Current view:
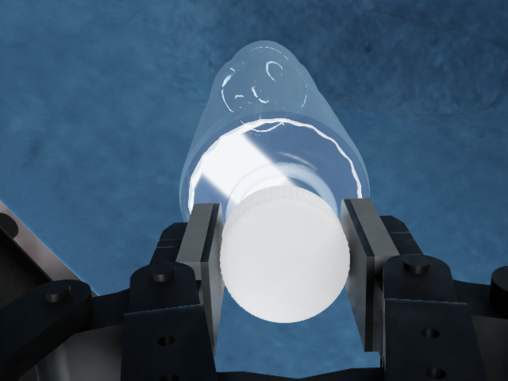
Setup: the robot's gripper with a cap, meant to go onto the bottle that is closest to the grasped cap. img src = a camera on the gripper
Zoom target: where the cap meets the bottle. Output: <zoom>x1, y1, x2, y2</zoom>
<zoom>170, 120, 390, 340</zoom>
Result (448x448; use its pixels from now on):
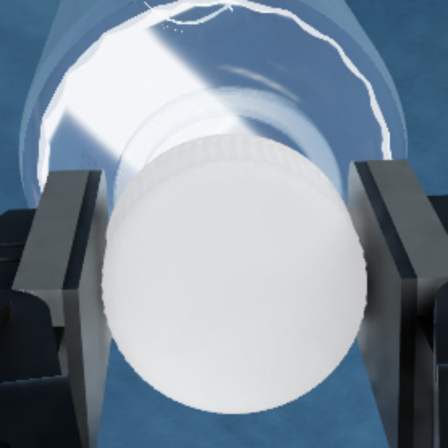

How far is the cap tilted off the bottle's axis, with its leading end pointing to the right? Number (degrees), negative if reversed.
-1

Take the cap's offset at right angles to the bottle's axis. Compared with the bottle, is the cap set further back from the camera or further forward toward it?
Further back

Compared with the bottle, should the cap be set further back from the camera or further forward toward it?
Further forward

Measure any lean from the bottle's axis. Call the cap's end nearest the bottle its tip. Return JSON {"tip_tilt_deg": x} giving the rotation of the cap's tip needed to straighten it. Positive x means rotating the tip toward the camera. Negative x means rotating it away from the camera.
{"tip_tilt_deg": 9}
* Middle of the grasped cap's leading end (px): (229, 256)
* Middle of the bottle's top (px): (227, 204)
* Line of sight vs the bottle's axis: 22 deg
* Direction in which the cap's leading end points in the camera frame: [0.00, -0.18, 0.98]
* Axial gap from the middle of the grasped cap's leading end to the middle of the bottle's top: 12.8 mm
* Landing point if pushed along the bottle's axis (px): (225, 218)
